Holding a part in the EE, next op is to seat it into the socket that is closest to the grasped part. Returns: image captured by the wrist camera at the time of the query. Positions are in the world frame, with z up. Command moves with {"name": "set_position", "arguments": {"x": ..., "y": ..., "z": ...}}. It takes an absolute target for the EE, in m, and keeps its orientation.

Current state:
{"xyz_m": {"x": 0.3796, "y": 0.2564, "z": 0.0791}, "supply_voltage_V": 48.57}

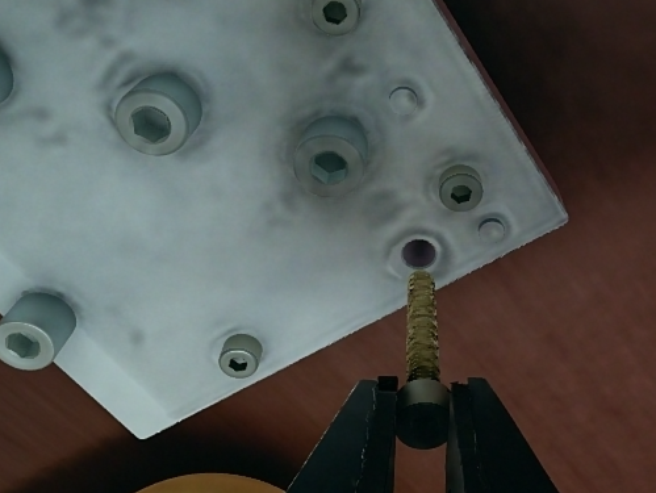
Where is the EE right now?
{"x": 0.3796, "y": 0.2564, "z": 0.0791}
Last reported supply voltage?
48.57 V
